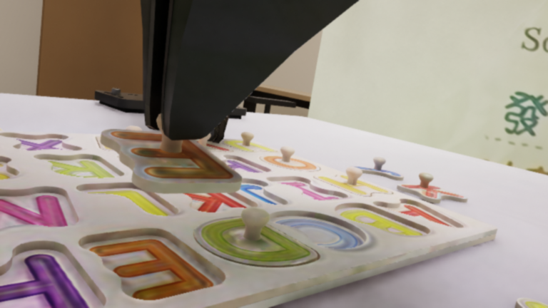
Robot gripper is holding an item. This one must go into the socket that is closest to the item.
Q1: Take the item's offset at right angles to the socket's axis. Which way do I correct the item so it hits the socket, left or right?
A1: left
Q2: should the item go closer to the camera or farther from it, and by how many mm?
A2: farther from the camera, 1.5 mm
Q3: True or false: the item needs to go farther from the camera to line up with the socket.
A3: True
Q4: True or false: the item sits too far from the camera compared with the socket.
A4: False
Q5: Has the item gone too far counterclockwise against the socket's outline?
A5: No
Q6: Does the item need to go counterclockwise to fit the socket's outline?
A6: Yes
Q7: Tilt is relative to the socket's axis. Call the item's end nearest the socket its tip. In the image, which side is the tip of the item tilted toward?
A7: Left
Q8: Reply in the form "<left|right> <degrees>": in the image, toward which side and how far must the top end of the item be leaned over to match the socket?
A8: left 3
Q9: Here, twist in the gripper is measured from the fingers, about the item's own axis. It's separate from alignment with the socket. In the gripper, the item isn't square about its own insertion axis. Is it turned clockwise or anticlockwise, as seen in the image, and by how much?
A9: clockwise, 2°
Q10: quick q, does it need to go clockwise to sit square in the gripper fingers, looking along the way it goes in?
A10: no
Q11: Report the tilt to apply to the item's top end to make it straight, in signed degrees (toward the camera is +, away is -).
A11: -5°
